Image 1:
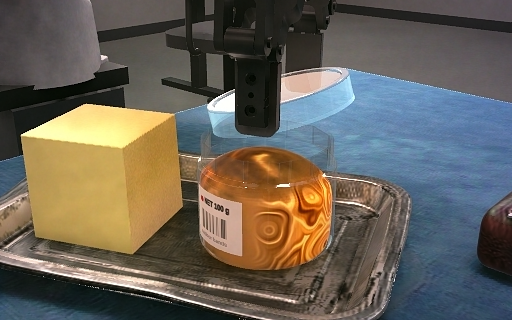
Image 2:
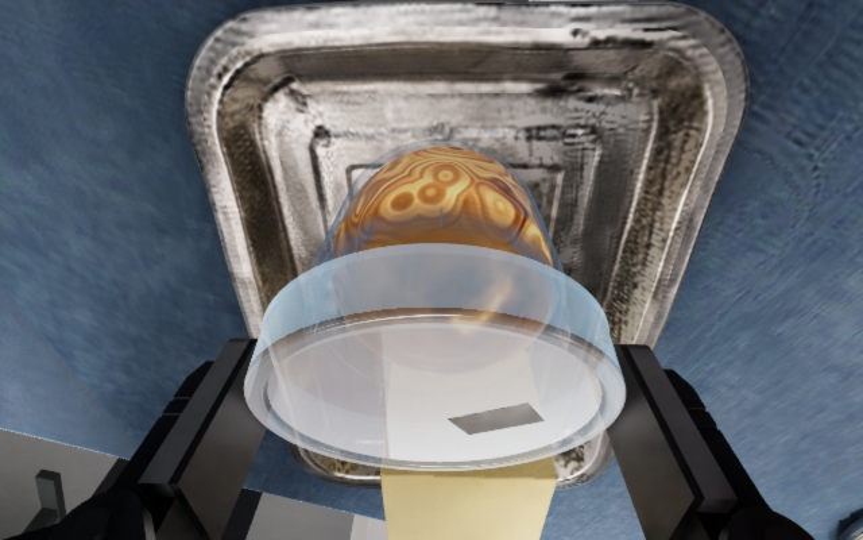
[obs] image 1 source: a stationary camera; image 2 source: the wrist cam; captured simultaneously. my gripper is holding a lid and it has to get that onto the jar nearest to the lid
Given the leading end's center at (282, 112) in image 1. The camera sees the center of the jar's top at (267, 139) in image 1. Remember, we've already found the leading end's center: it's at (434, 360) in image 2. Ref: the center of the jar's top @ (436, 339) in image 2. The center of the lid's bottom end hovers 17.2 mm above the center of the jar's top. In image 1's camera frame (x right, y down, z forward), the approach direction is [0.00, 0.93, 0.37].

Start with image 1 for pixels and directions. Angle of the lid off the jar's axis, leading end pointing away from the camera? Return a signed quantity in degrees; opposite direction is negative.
-4
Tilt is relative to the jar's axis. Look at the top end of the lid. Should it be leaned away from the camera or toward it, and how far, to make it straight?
Toward the camera, 4 degrees
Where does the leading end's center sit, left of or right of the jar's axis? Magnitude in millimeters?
9 mm right
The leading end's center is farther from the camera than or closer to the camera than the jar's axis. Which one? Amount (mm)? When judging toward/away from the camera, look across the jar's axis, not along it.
3 mm closer
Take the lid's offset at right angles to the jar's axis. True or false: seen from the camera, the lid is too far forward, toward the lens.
True
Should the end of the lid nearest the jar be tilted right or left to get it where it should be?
left
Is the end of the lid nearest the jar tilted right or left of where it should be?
right
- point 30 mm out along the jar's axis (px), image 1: (267, 89)
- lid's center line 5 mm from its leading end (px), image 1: (280, 104)
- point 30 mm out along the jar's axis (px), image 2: (434, 427)
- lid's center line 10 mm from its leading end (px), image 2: (434, 398)
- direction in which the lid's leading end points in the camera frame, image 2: [0.01, -0.75, 0.66]
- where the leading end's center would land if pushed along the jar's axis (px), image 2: (435, 316)
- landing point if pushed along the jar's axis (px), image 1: (282, 140)
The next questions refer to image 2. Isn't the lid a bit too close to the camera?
Yes
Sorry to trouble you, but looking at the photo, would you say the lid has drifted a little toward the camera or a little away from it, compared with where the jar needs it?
toward
